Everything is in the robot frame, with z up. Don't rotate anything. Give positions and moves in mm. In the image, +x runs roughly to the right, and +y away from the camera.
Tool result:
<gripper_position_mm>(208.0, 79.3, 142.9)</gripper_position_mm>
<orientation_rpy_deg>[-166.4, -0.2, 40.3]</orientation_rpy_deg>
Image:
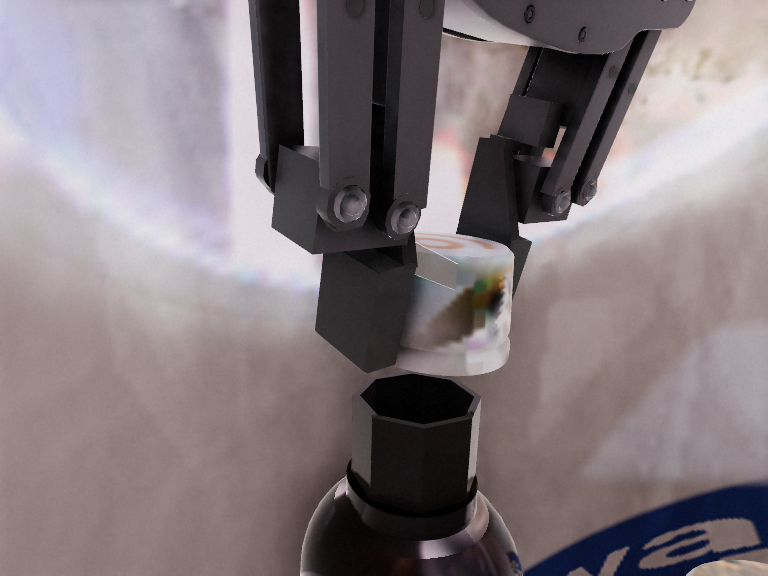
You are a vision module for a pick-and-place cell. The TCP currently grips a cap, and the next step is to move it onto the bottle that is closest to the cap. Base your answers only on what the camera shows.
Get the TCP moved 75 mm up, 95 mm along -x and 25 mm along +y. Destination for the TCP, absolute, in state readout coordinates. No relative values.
(113.0, 104.3, 217.9)
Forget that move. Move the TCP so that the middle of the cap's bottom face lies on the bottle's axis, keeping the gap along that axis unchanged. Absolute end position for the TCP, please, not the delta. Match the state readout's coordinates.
(205.7, 77.0, 142.9)
